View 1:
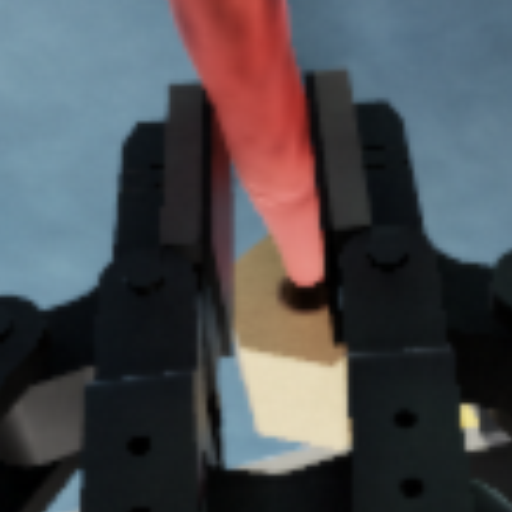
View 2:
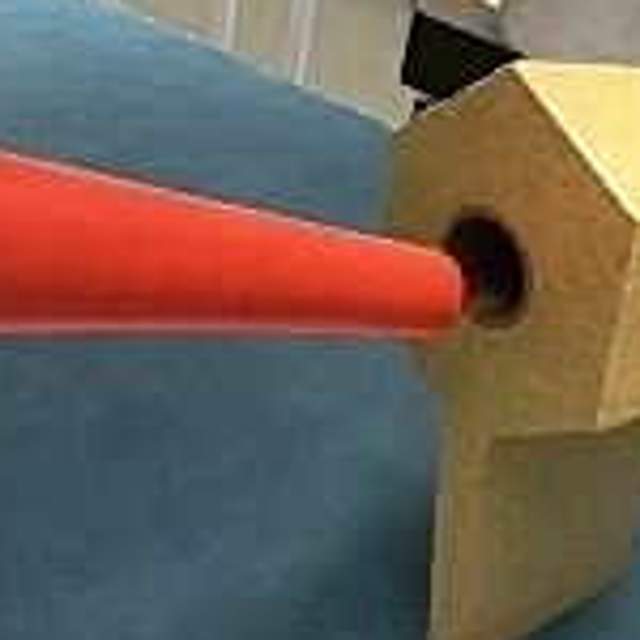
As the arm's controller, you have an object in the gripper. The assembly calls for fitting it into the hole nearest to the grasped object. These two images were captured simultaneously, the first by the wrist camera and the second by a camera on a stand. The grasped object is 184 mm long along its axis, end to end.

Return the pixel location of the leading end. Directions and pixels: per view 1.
(305, 267)
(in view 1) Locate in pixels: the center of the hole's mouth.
(308, 290)
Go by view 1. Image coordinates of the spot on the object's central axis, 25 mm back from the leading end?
(298, 225)
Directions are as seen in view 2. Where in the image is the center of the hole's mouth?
(483, 268)
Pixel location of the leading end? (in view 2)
(431, 293)
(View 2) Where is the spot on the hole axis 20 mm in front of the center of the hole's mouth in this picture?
(304, 298)
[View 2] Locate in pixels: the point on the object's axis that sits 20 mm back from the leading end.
(251, 270)
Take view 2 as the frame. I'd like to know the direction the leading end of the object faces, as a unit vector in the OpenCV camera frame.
[0.62, 0.06, 0.78]
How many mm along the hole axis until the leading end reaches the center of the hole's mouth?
6 mm
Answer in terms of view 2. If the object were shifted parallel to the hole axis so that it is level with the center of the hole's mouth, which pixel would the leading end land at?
(479, 284)
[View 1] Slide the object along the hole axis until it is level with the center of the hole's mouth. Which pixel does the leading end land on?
(307, 283)
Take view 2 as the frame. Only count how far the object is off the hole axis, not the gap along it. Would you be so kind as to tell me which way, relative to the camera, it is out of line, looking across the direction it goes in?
Away from the camera
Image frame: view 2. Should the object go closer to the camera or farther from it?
Closer
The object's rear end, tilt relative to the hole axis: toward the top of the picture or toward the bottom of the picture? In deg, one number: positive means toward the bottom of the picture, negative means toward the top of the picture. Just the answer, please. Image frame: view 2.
-12
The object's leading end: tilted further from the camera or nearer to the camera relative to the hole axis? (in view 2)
Further
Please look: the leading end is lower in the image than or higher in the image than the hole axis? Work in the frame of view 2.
Lower
